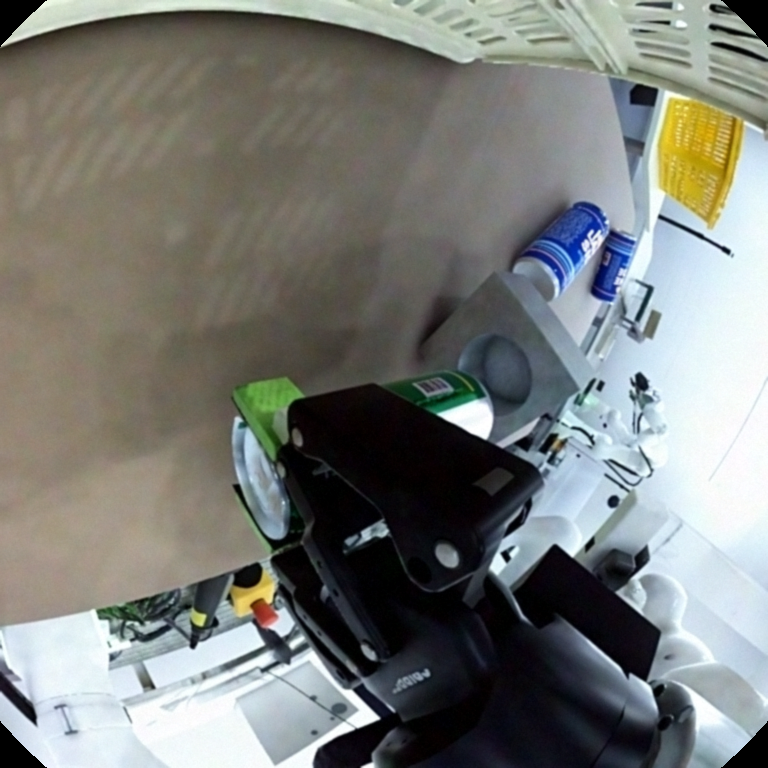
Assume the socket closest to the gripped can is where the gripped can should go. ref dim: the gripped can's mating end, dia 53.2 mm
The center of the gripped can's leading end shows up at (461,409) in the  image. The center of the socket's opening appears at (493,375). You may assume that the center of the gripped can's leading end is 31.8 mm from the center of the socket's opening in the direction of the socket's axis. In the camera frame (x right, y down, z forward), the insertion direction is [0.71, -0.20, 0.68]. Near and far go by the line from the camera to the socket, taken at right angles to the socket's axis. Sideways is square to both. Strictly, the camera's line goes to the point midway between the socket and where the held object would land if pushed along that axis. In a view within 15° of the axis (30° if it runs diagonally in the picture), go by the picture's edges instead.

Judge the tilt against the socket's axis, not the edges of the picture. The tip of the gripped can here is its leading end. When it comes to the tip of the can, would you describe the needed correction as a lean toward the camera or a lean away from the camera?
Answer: Away

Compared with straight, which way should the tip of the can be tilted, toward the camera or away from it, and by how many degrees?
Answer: Away from the camera, 2°

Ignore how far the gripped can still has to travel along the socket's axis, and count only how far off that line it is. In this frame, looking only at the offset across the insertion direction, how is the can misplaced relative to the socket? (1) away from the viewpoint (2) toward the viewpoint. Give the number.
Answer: 1

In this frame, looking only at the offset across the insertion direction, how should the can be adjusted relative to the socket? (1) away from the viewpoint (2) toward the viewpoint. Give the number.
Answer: 2

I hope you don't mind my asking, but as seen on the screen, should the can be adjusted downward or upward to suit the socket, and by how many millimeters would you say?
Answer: Upward, 12 mm

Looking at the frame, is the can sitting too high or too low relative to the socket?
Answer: Too low

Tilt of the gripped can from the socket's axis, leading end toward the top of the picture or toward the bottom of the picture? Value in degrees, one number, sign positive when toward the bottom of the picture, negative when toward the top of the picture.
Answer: +4

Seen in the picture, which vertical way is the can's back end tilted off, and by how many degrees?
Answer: Up, 4°
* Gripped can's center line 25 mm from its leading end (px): (435,419)
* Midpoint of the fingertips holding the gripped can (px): (254,438)
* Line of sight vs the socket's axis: 30°
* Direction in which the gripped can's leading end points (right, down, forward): [0.75, -0.16, 0.64]
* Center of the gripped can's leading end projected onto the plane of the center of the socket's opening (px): (486,397)
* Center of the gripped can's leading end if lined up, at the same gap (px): (468,385)
